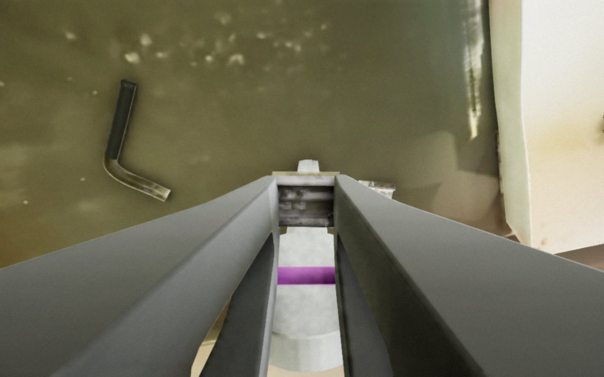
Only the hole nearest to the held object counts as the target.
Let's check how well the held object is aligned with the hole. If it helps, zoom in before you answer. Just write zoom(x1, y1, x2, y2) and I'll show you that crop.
zoom(200, 140, 410, 350)
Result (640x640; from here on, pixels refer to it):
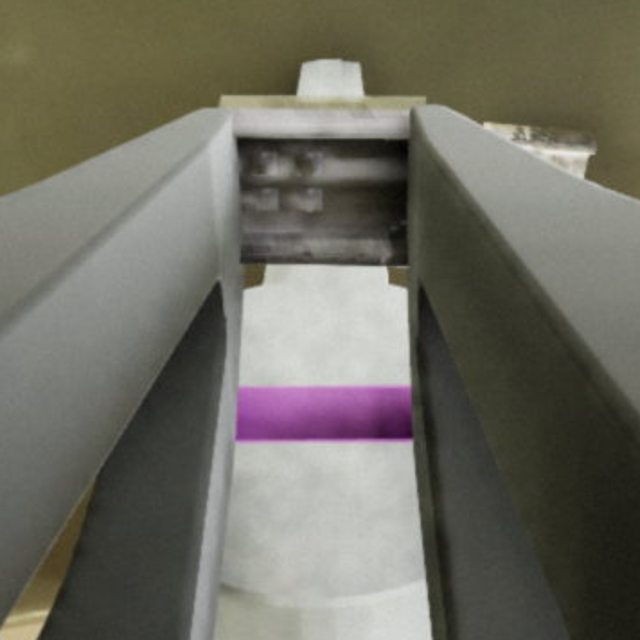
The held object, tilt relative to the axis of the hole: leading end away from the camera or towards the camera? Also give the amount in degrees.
Towards, 1 deg
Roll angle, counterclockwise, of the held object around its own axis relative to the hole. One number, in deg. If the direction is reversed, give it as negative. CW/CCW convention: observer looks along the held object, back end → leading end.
-3
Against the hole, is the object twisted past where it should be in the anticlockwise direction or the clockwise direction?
clockwise
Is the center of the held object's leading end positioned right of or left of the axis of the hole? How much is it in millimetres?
Right, 0.7 mm
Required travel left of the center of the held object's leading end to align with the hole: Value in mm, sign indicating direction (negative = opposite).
0.7
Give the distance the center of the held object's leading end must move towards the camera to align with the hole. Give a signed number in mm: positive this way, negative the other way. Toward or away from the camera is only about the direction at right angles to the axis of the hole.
-2.3
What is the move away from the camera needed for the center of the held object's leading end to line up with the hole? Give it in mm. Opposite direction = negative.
2.3
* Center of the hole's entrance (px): (322,413)
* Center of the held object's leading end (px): (325,256)
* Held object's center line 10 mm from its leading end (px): (322,146)
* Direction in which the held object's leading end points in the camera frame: [0.03, 0.86, 0.51]
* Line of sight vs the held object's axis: 54 deg
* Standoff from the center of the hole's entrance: 18.6 mm
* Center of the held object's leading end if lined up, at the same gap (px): (316,239)
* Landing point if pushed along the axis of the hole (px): (331,431)
